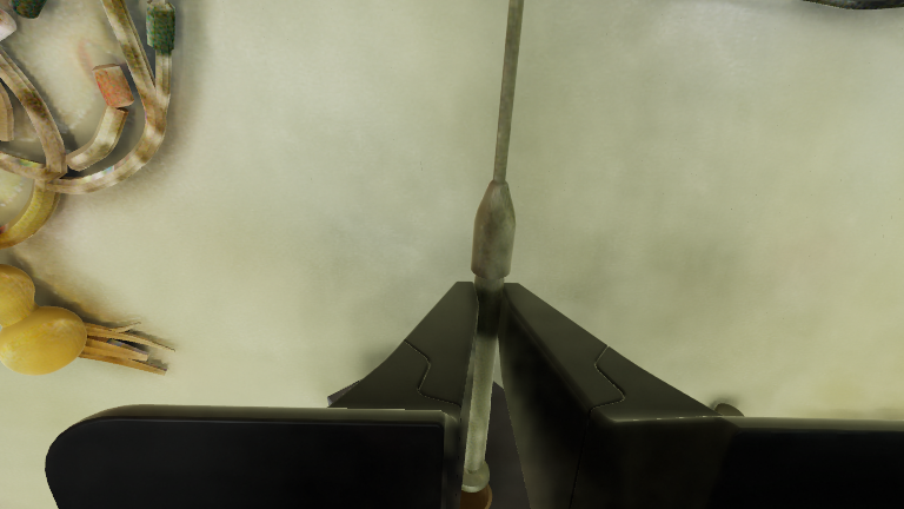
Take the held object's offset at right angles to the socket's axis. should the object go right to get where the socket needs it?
no

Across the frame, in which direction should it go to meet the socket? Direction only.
left

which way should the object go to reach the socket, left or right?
left

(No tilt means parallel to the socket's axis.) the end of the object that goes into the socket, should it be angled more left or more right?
right

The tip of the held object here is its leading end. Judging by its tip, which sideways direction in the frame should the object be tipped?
Right

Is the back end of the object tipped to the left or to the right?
right

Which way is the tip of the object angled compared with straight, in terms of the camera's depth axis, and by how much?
Away from the camera, 3°

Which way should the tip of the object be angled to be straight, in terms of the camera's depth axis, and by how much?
Toward the camera, 3°

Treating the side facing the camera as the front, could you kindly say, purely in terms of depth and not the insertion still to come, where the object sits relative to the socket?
Behind it

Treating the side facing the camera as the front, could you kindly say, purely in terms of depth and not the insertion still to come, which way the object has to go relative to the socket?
Toward the front

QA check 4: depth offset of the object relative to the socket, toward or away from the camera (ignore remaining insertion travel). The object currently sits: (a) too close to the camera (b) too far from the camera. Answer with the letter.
b
